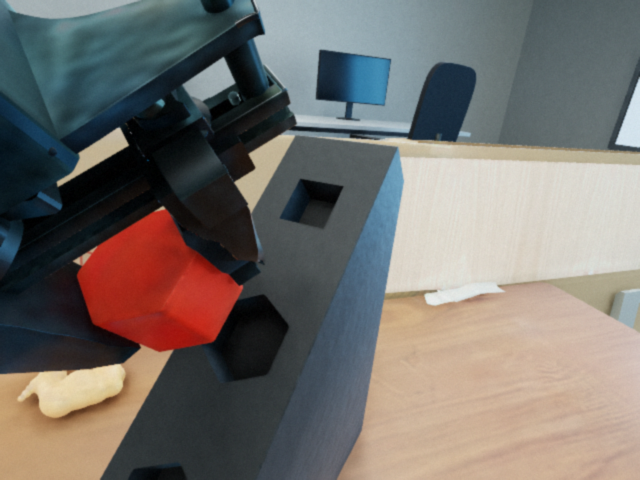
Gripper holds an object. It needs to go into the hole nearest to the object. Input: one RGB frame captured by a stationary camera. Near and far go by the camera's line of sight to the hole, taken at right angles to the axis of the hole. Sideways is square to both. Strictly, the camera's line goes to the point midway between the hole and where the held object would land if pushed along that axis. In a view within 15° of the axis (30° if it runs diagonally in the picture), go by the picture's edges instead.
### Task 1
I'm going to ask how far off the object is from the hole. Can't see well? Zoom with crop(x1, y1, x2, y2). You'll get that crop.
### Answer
crop(80, 180, 380, 480)
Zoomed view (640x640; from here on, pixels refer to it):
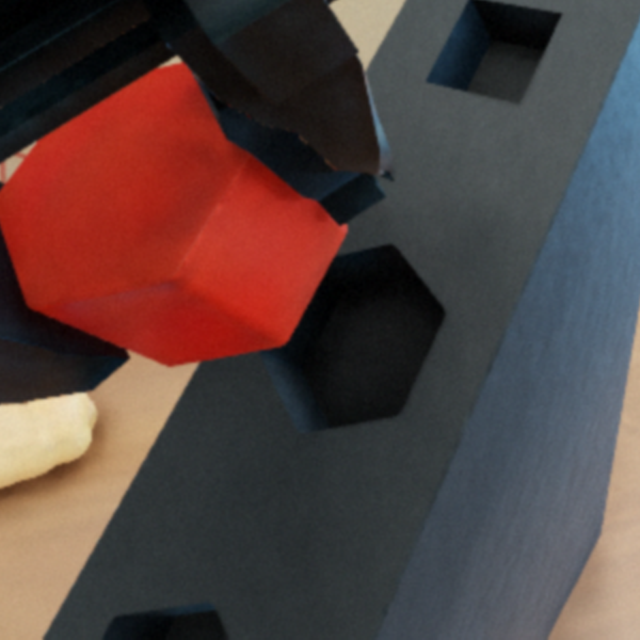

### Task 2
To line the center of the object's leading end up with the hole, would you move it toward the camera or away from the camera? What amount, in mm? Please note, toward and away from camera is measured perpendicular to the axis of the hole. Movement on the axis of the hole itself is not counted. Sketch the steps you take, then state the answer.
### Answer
Leading end at (236, 253), hole at (350, 333)
Gap along the axis ≈ 31.8 mm
Pushed straight in, it lands at (337, 318)
Its miss has a component of 18.5 px away from the camera
Scale that way ≈ 4.73 px/mm
Offset = 18.5 / 4.73 = 3.9 mm
Answer: Toward, 3.9 mm
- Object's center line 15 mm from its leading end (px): (176, 211)
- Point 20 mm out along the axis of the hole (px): (291, 296)
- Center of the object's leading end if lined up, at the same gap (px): (249, 270)
